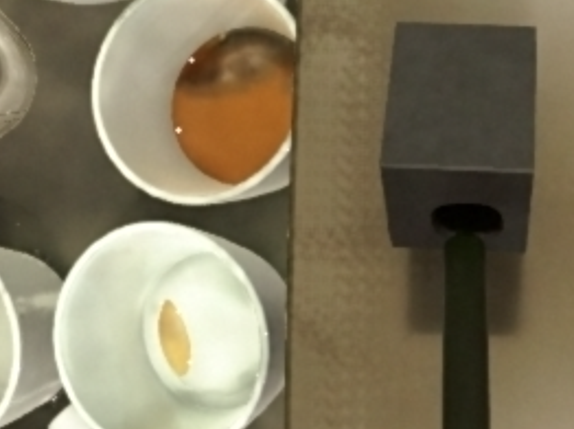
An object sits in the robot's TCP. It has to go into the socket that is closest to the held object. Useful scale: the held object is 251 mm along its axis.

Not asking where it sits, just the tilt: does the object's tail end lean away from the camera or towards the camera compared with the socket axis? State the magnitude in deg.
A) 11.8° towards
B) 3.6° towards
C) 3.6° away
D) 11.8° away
A

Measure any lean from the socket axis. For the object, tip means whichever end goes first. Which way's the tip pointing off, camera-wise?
Away from the camera.

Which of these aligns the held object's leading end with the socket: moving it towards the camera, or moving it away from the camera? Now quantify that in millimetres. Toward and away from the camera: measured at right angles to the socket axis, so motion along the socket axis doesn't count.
Towards, 3.0 mm

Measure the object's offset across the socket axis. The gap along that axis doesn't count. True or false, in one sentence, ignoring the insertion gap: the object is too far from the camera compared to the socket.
True, it is too far from the camera.

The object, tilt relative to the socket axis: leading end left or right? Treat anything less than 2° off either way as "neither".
Left

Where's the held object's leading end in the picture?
(464, 244)

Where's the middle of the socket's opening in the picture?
(467, 222)

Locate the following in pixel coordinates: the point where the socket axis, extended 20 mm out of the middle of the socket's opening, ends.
(460, 323)

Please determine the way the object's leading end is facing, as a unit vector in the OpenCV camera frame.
[0.02, -0.73, 0.68]

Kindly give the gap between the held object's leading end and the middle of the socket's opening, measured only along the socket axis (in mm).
2.9 mm

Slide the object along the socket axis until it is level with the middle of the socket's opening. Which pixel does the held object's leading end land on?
(465, 230)

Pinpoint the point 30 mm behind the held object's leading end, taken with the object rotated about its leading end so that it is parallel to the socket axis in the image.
(454, 399)

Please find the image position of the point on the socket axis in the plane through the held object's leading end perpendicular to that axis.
(466, 236)
